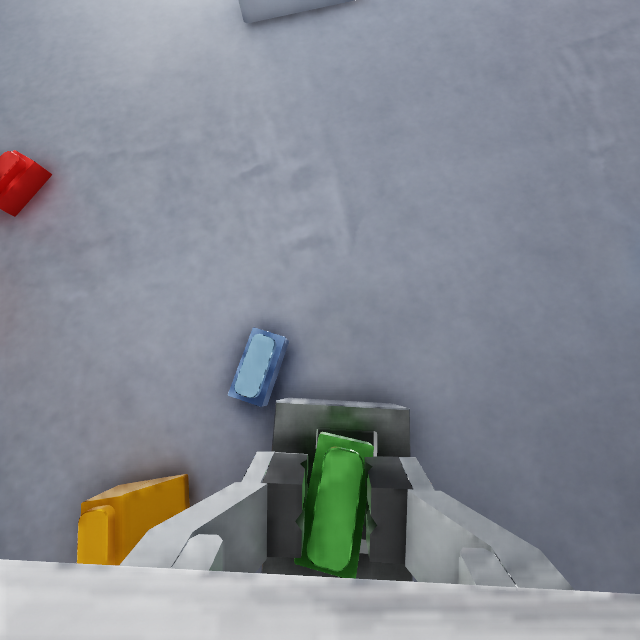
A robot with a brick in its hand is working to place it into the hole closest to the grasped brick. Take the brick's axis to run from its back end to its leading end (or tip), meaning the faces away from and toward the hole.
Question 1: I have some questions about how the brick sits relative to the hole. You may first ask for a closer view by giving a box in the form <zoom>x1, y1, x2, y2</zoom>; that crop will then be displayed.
<zoom>220, 360, 480, 620</zoom>
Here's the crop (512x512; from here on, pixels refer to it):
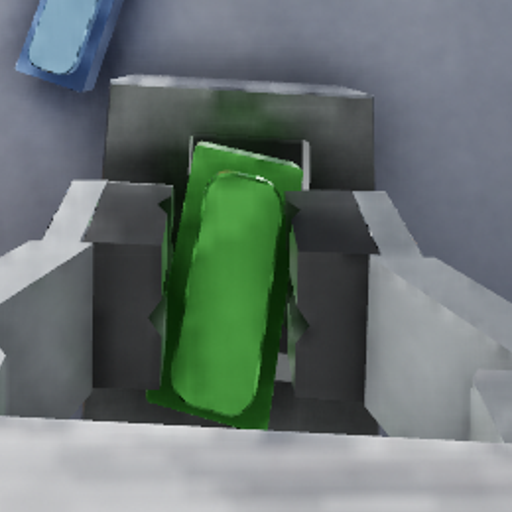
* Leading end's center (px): [227, 261]
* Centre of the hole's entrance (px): [246, 252]
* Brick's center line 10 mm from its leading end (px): [228, 279]
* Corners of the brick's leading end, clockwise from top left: [197, 140], [296, 162], [262, 399], [152, 369]
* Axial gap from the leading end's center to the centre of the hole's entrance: 8.8 mm
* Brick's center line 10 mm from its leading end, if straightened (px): [228, 288]
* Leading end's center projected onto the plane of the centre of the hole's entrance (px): [227, 242]
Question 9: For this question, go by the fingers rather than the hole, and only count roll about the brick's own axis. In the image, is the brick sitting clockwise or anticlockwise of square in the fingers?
clockwise
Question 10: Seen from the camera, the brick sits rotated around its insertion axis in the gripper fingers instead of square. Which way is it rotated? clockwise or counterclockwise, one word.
clockwise
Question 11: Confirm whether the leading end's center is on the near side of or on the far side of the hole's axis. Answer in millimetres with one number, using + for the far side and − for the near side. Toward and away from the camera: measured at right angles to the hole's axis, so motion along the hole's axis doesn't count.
-1.6
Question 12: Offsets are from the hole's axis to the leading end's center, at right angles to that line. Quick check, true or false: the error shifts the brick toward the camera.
True
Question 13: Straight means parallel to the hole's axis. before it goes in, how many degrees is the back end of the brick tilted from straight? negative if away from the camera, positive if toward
+6°
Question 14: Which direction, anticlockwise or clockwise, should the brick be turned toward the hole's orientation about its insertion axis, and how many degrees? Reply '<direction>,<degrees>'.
anticlockwise,9
